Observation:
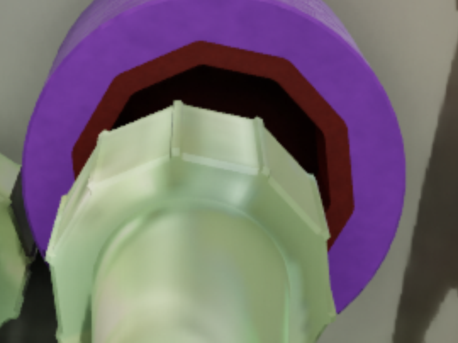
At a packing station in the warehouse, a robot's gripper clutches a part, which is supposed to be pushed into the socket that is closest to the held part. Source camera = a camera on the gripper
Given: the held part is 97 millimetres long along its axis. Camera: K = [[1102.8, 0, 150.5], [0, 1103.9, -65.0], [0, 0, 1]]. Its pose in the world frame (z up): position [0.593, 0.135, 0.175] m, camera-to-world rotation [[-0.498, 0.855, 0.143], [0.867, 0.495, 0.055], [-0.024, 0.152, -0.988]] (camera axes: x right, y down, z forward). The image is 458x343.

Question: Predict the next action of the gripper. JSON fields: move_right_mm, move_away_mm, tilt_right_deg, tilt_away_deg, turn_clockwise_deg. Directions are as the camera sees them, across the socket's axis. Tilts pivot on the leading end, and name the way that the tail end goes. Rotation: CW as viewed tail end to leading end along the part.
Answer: {"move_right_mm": 3.1, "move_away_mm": 1.7, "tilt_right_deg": 1, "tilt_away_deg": -3, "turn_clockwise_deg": 0}
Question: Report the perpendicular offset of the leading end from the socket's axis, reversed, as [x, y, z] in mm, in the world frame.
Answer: [-0.3, 3.6, 0.0]
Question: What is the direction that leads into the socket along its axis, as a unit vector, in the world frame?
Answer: [0.00, 0.00, -1.00]
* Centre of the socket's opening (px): [213, 180]
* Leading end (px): [191, 224]
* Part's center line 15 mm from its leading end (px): [191, 287]
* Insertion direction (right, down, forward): [0.02, -0.15, 0.99]
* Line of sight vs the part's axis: 26°
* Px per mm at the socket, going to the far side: 6.9
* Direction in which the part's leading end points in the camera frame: [0.04, -0.20, 0.98]
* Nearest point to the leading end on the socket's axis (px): [217, 237]
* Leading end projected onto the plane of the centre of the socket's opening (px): [189, 169]
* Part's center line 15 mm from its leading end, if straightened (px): [193, 281]
